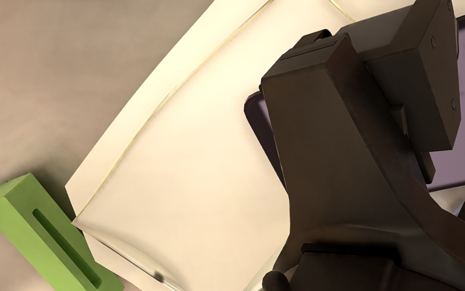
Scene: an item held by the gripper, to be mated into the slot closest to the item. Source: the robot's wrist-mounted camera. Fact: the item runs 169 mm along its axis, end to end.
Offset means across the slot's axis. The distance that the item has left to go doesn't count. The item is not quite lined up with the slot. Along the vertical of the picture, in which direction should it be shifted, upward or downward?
Downward
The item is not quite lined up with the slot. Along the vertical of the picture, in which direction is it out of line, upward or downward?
Upward
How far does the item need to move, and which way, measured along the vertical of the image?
22 mm toward the bottom
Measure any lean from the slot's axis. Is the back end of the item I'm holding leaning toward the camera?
No.
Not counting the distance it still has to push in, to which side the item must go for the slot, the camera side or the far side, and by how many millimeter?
To the far side, 4 mm.
